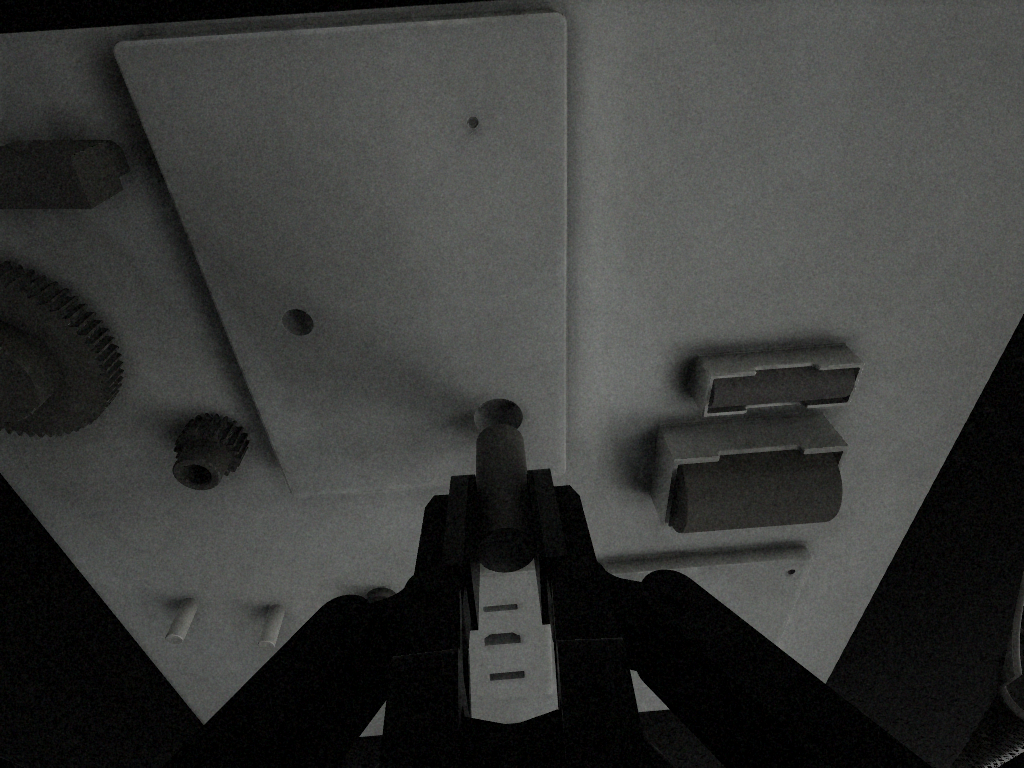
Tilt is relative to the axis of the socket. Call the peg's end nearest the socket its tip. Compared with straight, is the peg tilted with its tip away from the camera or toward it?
It's tilted with its tip away from the camera.
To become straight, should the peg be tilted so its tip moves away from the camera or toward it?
It should be tilted so its tip moves toward the camera.
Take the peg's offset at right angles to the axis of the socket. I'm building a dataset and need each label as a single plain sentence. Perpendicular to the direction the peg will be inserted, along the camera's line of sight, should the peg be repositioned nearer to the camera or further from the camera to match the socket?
It should be repositioned nearer to the camera.
